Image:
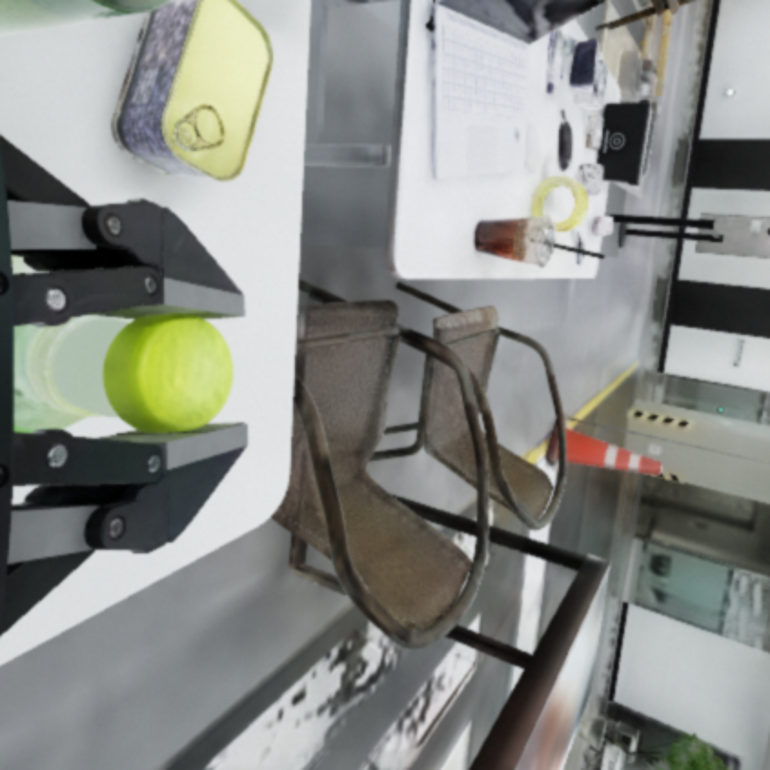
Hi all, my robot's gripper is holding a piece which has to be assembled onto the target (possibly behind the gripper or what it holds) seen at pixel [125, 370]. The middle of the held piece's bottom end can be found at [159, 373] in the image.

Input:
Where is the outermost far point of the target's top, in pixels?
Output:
[164, 381]

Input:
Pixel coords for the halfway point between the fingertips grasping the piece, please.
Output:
[201, 371]

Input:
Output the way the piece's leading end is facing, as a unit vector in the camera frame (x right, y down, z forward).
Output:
[-0.90, 0.08, 0.42]

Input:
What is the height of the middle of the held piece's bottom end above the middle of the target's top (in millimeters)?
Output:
13.7 mm
